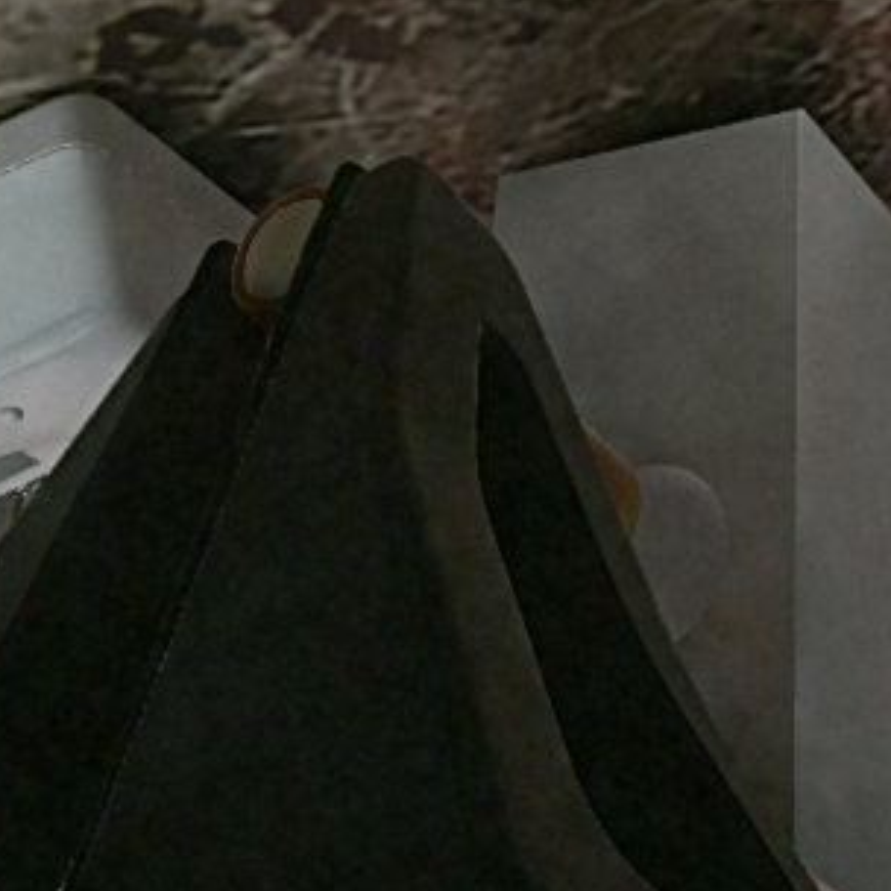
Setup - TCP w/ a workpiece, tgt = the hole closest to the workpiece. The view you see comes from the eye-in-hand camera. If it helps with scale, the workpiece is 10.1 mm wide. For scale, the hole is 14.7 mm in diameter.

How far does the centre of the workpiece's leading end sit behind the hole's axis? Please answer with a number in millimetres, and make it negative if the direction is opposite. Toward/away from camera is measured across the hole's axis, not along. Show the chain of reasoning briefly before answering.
Leading end at [597, 523], hole at [645, 557]
Gap along the axis ≈ 1.9 mm
Pushed straight in, it lands at [608, 533]
Its miss has a component of 44.2 px away from the viewer
Scale that way ≈ 10.42 px/mm
Offset = 44.2 / 10.42 = 4.2 mm
=> 4.2
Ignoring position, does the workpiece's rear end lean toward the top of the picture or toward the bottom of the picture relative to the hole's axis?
up
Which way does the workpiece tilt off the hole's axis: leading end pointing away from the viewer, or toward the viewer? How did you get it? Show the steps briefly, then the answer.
Leading end at [597, 523]
30 mm back along its center line: [393, 341]
If it were straight, that would be at [396, 361]
The difference has a component of 14.2 px away from the viewer
At about 10.0 px/mm, that's 14.2 / 10.0 = 1.4 mm
Its rear end leans asin(1.4 / 30) = 3° that way, so its leading end points toward the viewer
=> toward
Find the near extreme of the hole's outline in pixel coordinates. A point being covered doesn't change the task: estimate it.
[708, 608]
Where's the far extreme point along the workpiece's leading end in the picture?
[560, 493]
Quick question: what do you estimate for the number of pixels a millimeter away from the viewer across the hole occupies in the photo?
10.6
